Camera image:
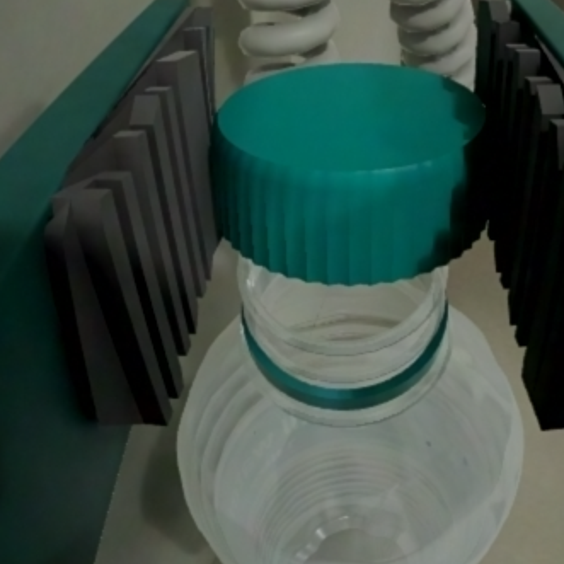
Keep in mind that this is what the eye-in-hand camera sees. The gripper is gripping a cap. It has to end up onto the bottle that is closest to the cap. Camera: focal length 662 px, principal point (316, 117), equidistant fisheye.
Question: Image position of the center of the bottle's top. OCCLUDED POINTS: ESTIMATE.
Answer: (342, 258)
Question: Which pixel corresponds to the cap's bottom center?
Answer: (353, 201)
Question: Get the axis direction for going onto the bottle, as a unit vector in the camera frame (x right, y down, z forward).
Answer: [0.06, 0.75, 0.66]
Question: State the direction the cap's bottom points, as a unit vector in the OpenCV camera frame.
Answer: [0.04, 0.91, 0.41]
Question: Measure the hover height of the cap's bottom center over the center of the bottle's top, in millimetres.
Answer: 11.9
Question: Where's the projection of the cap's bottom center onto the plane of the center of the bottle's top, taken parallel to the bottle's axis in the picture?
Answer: (354, 261)
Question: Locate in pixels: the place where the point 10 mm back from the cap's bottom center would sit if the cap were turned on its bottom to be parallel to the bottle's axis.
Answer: (351, 139)
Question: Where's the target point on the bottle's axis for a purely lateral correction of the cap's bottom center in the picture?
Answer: (339, 199)
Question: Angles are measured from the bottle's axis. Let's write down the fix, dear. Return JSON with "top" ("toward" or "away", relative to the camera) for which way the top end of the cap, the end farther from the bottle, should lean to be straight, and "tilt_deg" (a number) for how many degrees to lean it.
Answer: {"top": "toward", "tilt_deg": 18}
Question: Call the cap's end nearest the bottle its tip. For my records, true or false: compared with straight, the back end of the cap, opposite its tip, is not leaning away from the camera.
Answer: False
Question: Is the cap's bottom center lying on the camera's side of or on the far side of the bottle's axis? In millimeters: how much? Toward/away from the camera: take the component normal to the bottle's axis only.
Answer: 0.4 mm to the camera's side
